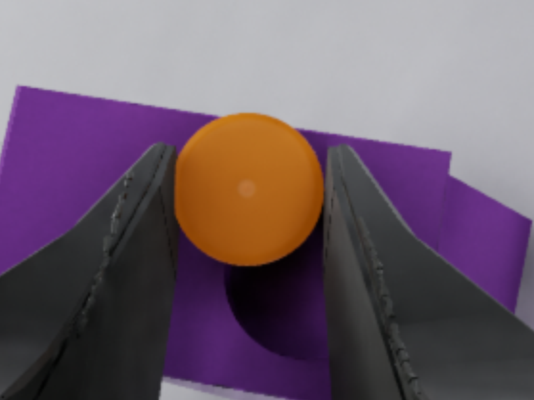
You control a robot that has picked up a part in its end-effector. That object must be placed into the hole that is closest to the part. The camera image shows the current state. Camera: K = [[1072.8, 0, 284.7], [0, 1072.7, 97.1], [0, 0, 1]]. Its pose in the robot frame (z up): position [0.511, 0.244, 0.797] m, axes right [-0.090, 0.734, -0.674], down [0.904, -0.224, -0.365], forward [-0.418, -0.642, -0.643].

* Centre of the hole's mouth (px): (306, 274)
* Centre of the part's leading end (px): (250, 191)
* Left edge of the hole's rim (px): (224, 275)
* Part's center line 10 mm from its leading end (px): (247, 188)
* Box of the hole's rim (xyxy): [224, 192, 389, 359]

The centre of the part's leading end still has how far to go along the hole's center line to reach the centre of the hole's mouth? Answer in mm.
Unclear when looking along the axis: roughly 0 to 5 mm. A side view would help.
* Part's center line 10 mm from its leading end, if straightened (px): (242, 180)
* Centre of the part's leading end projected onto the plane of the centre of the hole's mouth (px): (252, 193)
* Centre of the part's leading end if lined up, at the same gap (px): (305, 273)

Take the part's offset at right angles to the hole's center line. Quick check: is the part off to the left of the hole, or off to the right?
It's off to the left.

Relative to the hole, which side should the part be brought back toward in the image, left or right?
Right

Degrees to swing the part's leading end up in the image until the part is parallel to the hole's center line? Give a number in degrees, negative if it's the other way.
-6

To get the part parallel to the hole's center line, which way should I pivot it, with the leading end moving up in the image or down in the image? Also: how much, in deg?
6° down

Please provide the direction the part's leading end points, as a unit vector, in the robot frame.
[-0.30, -0.65, -0.69]

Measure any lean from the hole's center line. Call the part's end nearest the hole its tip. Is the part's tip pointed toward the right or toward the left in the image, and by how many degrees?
Toward the left, 4°

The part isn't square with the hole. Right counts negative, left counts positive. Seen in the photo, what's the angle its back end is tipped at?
-4°

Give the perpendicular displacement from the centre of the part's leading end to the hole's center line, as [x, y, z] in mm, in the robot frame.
[11.0, 5.3, -7.3]

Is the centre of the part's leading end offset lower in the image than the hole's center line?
No
